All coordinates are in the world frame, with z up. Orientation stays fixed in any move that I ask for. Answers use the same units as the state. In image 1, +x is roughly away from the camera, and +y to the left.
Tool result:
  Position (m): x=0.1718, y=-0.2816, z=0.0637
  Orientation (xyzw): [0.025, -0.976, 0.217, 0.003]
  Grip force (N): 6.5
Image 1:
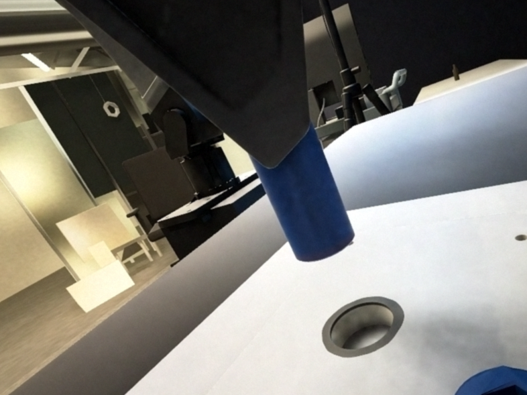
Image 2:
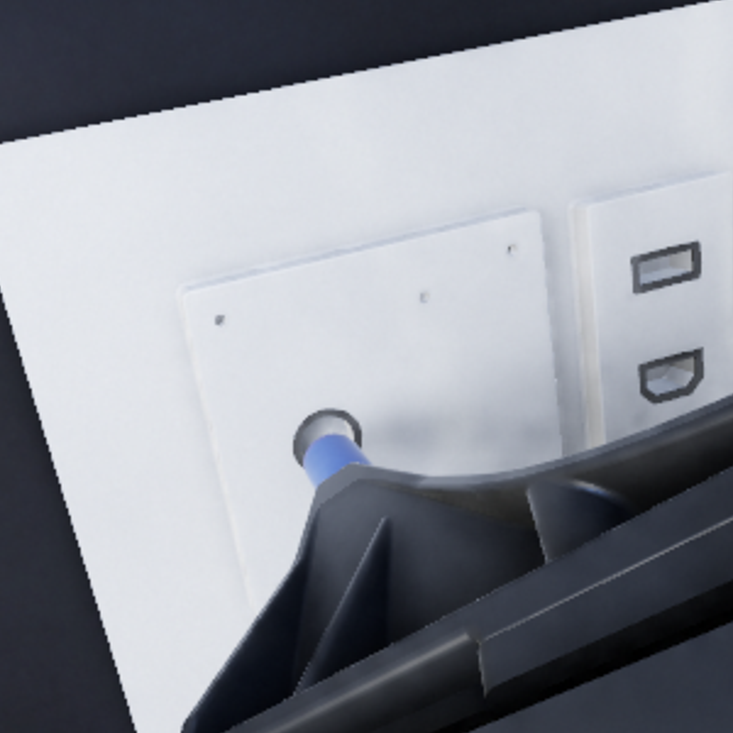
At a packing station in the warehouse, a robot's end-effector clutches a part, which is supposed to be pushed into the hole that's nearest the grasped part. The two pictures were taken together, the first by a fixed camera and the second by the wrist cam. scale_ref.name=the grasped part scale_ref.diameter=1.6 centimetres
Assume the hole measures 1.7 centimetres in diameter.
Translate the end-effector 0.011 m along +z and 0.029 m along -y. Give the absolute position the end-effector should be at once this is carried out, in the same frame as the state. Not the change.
x=0.1718, y=-0.3106, z=0.0747
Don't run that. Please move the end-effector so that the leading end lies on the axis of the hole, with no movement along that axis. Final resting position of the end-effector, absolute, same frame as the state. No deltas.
x=0.1658, y=-0.2827, z=0.0637
